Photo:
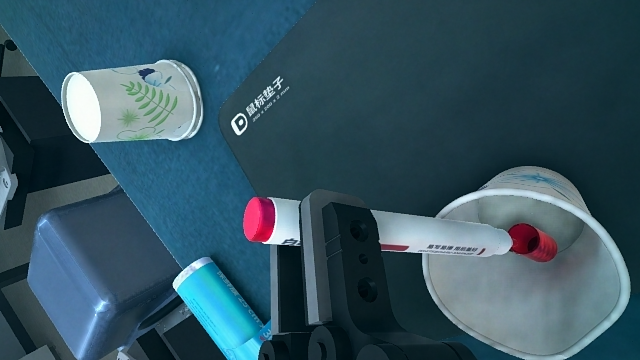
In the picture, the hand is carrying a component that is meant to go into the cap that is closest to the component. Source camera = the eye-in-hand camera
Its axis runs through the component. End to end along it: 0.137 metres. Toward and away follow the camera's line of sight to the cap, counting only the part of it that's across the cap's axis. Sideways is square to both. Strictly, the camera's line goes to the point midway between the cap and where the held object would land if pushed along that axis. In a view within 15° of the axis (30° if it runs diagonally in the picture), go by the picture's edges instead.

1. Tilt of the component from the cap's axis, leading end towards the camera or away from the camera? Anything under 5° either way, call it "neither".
towards

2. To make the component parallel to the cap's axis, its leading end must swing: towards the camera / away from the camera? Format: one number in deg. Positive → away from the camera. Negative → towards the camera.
+8

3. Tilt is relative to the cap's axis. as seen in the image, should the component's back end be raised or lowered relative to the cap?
it should be raised.

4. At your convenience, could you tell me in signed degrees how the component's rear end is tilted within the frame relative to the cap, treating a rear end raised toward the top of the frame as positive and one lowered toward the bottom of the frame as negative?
-11°

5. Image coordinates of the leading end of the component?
(515, 243)

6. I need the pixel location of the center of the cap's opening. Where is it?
(522, 238)

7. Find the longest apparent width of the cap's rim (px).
30

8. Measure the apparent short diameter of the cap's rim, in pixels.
27

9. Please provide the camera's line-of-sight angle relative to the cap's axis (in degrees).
19

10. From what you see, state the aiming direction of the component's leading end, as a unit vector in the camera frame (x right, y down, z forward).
[0.84, 0.14, 0.52]

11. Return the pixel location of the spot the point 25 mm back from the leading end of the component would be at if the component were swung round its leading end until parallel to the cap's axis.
(495, 234)

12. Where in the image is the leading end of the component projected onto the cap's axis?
(517, 236)

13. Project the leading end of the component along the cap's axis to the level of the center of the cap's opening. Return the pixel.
(520, 245)
